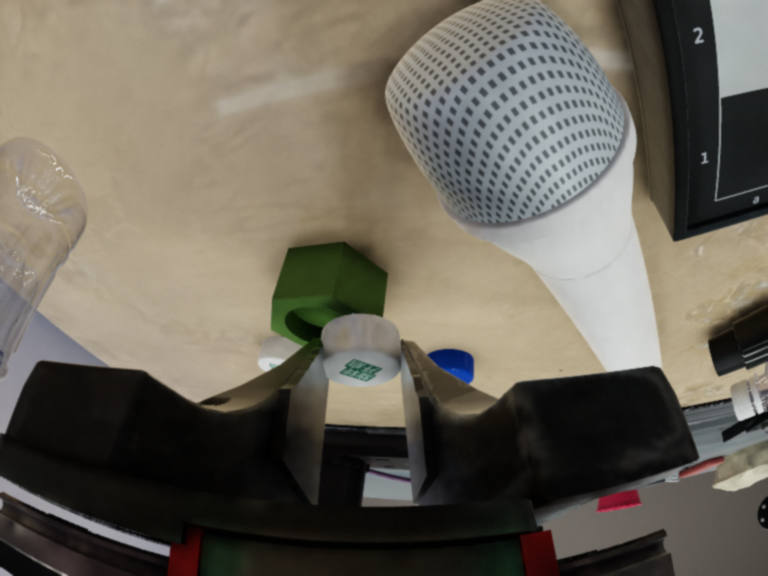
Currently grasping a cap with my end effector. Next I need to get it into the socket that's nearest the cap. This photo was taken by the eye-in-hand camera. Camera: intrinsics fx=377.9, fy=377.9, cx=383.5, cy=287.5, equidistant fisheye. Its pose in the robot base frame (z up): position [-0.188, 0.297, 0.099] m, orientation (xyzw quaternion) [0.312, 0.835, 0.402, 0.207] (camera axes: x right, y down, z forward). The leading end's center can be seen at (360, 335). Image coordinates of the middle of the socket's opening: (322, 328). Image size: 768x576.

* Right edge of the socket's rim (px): (360, 335)
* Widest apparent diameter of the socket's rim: 78 px
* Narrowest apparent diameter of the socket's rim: 37 px
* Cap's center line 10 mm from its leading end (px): (360, 358)
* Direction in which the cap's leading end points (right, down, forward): [-0.03, -0.77, 0.64]
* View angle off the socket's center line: 61°
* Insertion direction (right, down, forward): [0.10, -0.80, 0.59]
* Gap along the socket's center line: 4 mm
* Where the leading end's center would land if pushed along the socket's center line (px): (361, 327)
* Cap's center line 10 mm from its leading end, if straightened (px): (357, 358)
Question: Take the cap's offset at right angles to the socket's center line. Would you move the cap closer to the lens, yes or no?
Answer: No
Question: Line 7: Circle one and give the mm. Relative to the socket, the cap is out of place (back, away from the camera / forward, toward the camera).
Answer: Forward, toward the camera, 6 mm
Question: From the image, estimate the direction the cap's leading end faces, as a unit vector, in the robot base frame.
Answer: [0.13, -0.05, -0.99]
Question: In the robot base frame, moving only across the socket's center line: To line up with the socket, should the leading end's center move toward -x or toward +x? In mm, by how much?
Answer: +x, 14 mm
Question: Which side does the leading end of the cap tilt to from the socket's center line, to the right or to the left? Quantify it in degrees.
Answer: Left, 7°
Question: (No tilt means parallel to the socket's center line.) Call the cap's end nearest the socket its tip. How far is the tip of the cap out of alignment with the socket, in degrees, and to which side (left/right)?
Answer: 7 degrees, left
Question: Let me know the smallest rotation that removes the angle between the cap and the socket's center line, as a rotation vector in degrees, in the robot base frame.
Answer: [3, 8, 0]
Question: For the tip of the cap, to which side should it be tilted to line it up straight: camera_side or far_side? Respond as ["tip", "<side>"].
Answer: ["tip", "camera_side"]
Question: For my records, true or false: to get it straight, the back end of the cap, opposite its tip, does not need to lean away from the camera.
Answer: False
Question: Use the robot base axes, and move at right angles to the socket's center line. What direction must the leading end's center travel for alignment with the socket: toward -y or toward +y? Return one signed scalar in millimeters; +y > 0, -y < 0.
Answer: -9
